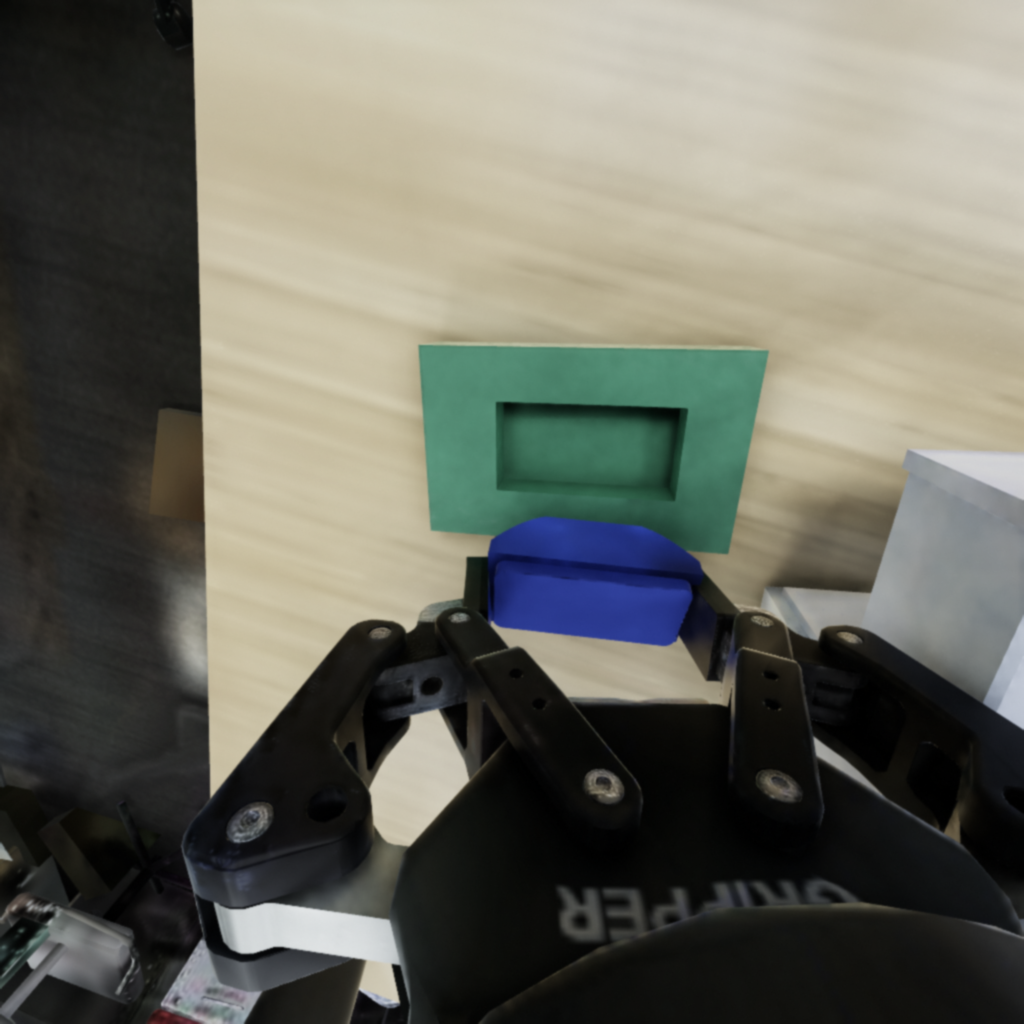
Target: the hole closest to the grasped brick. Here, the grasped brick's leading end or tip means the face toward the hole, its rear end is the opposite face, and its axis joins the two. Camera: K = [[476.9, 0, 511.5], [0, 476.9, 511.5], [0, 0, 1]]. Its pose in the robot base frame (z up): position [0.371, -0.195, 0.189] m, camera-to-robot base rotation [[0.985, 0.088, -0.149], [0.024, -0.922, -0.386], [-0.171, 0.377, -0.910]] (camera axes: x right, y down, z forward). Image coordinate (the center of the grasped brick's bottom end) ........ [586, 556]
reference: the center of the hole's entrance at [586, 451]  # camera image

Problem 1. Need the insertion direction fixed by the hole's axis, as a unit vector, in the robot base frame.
[0.00, 0.00, -1.00]
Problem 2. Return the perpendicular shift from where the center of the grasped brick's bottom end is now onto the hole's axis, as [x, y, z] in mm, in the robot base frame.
[-3.3, 33.5, 0.0]
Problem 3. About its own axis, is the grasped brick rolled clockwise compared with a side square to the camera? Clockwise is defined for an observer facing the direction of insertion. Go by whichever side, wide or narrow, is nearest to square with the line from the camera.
yes
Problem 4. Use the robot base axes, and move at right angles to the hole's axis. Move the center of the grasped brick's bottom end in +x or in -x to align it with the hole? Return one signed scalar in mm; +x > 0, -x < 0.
-3
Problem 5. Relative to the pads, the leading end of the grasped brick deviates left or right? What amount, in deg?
right, 6°
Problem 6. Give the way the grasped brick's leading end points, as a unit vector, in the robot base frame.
[-0.07, 0.27, -0.96]
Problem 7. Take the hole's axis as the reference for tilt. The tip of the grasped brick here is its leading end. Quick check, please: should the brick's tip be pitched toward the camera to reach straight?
No
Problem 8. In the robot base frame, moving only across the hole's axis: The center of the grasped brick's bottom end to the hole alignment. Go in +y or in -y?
+y
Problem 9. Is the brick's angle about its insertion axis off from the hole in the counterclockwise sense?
No.
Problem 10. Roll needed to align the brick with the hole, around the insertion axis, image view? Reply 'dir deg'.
ccw 5
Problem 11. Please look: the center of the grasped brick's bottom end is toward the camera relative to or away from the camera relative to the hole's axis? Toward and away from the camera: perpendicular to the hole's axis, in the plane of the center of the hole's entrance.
away
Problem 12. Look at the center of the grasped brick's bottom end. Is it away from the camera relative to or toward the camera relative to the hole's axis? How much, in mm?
away, 33 mm
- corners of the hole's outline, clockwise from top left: [495, 401], [688, 408], [675, 501], [496, 490]
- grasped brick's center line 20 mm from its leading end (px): [587, 600]
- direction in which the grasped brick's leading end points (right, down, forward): [0.10, -0.62, 0.78]
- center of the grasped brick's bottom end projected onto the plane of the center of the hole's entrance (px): [587, 538]
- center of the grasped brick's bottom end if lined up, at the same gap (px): [584, 464]
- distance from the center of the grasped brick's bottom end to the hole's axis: 34 mm
